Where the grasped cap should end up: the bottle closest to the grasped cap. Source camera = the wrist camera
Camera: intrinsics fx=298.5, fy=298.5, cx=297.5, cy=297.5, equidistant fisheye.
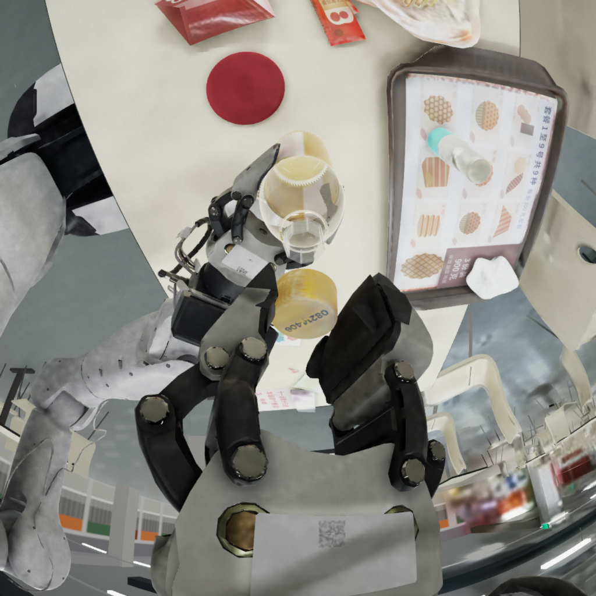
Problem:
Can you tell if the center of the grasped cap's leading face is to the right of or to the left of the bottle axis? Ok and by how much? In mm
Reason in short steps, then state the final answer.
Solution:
Leading end at (305, 291), bottle at (304, 247)
Gap along the axis ≈ 38.0 mm
Pushed straight on, it lands at (302, 243)
Its miss has a component of 1.4 px to the left
Scale that way ≈ 1.8 px/mm
Offset = 1.4 / 1.8 = 0.8 mm
Answer: left, 0.8 mm
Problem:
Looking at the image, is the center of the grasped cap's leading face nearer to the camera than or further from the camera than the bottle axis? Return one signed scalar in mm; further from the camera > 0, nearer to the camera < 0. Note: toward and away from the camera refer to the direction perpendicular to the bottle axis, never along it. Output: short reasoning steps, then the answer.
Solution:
Leading end at (305, 291), bottle at (304, 247)
Gap along the axis ≈ 38.0 mm
Pushed straight on, it lands at (302, 243)
Its miss has a component of 4.0 px nearer to the camera
Scale that way ≈ 1.45 px/mm
Offset = 4.0 / 1.45 = 2.8 mm
Answer: -2.8
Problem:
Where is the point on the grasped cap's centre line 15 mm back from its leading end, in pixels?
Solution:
(303, 317)
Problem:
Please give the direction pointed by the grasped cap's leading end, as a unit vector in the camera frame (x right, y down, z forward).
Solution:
[0.05, -0.72, 0.69]
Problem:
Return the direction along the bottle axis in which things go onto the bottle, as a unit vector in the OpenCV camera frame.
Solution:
[-0.02, -0.72, 0.70]
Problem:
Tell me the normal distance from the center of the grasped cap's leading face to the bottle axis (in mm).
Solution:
2.9 mm
